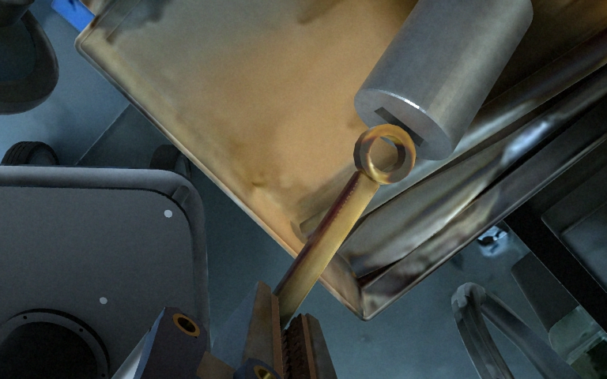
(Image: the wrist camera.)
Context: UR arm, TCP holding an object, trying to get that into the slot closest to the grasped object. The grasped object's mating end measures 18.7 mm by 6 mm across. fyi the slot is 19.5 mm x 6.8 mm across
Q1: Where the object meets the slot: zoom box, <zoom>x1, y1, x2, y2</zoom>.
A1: <zoom>240, 0, 520, 280</zoom>
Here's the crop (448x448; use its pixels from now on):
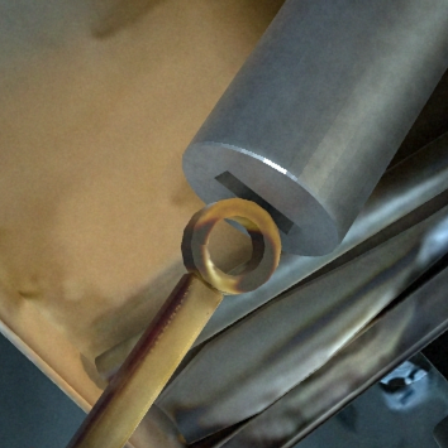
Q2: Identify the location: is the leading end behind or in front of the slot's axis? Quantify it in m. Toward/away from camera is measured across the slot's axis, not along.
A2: Behind, 0.0003 m
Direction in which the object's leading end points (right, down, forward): [0.56, -0.81, 0.15]
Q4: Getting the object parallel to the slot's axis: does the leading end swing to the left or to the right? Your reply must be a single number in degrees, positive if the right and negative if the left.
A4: -1
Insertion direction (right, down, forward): [0.54, -0.81, 0.23]
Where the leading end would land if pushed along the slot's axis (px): [258, 205]
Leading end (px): [256, 209]
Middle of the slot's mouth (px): [257, 203]
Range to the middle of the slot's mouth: 19.0 cm
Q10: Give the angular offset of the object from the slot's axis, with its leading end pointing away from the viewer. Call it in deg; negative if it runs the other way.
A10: -5
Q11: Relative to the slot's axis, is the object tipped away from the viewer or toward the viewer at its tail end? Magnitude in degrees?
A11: Away, 5 degrees
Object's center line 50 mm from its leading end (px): [116, 416]
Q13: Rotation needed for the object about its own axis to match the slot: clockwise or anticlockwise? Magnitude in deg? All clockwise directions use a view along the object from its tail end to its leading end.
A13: Anticlockwise, 1 degree
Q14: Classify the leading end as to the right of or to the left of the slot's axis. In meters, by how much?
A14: Right, 0.0004 m
